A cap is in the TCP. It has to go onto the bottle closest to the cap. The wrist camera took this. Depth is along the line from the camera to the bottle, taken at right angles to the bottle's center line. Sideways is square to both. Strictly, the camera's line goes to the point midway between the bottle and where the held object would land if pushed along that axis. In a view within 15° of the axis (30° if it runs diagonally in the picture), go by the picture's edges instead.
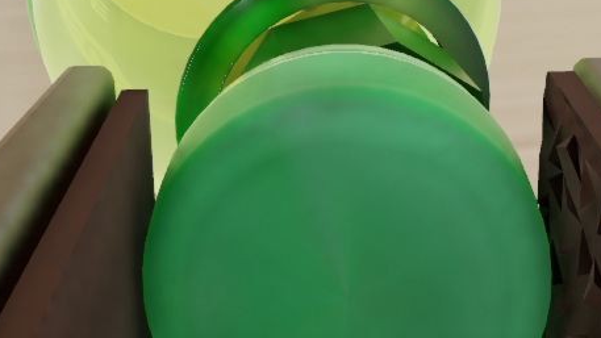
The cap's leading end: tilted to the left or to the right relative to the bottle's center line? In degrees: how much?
Right, 8 degrees
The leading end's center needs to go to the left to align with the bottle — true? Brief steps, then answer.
Leading end at (344, 213), bottle at (368, 172)
Gap along the axis ≈ 7.1 mm
Pushed straight on, it lands at (327, 177)
Its miss has a component of 38.9 px to the left
Scale that way ≈ 11.22 px/mm
Offset = 38.9 / 11.22 = 3.5 mm
=> No
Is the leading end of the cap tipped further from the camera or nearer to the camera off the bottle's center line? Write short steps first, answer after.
Leading end at (344, 213)
10 mm back along its center line: (346, 264)
If it were straight, that would be at (372, 275)
The difference has a component of 19.9 px nearer to the camera
At about 11.43 px/mm, that's 19.9 / 11.43 = 1.7 mm
Its tail end leans asin(1.7 / 10) = 10° that way, so its leading end points further from the camera
=> Further
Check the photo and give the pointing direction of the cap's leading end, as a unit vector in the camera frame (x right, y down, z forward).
[0.01, -0.24, 0.97]
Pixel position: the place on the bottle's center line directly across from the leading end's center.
(388, 208)
